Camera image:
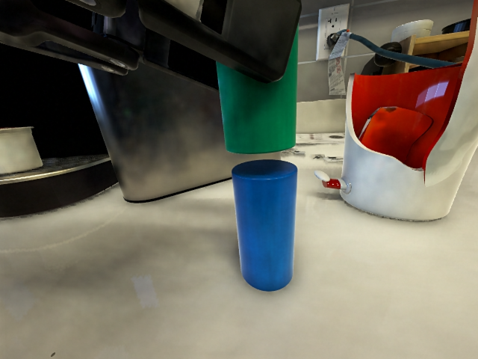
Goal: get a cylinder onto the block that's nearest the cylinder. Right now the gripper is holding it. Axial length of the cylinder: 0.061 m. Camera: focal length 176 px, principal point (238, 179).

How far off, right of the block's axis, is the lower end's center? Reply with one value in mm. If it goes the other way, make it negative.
-1.4

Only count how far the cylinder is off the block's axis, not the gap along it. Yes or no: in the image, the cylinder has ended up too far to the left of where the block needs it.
Yes
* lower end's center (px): (259, 146)
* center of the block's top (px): (263, 167)
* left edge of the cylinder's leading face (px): (226, 149)
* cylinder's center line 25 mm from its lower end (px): (256, 82)
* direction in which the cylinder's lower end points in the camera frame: [0.09, 0.94, 0.34]
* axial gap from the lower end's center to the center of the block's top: 9.5 mm
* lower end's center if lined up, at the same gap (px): (263, 146)
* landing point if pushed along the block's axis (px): (260, 167)
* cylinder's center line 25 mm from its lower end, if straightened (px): (257, 82)
